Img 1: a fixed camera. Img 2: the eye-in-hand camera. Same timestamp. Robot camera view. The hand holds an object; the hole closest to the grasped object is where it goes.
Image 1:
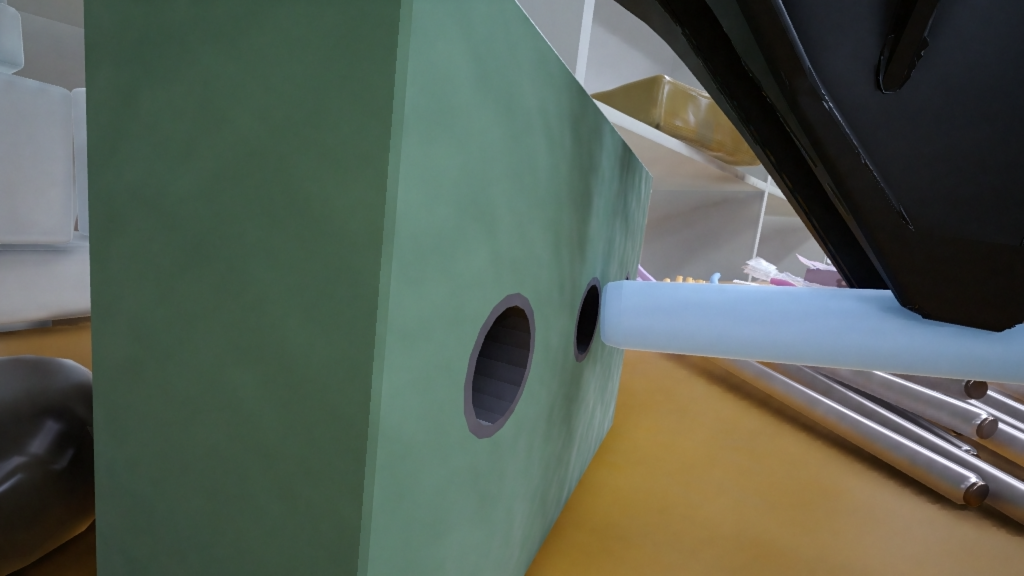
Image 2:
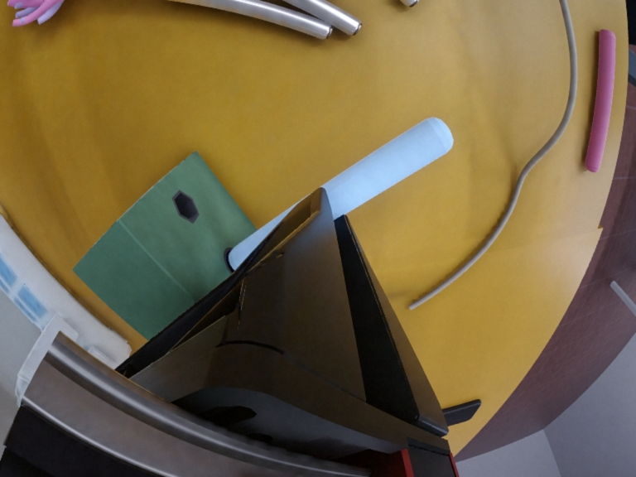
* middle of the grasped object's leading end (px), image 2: [237, 262]
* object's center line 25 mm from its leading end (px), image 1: [750, 322]
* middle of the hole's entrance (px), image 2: [235, 264]
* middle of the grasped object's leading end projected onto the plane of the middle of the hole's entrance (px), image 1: [591, 310]
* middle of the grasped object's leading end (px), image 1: [603, 313]
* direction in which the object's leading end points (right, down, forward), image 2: [-0.78, 0.47, 0.41]
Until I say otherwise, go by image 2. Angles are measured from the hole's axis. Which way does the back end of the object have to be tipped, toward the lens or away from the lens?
Away from the lens
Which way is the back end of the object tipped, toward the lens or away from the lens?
Toward the lens
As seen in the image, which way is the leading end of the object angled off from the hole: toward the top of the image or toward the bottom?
bottom
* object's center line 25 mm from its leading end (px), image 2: [276, 237]
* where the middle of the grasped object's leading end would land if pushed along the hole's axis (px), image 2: [233, 264]
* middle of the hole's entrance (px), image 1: [588, 319]
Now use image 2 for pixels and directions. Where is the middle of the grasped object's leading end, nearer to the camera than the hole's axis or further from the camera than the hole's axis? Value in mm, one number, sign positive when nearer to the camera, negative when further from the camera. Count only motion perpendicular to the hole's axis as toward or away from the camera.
1.9
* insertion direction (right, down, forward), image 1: [-0.89, -0.17, 0.42]
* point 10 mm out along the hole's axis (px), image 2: [252, 255]
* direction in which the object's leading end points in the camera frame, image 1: [-0.95, -0.05, 0.30]
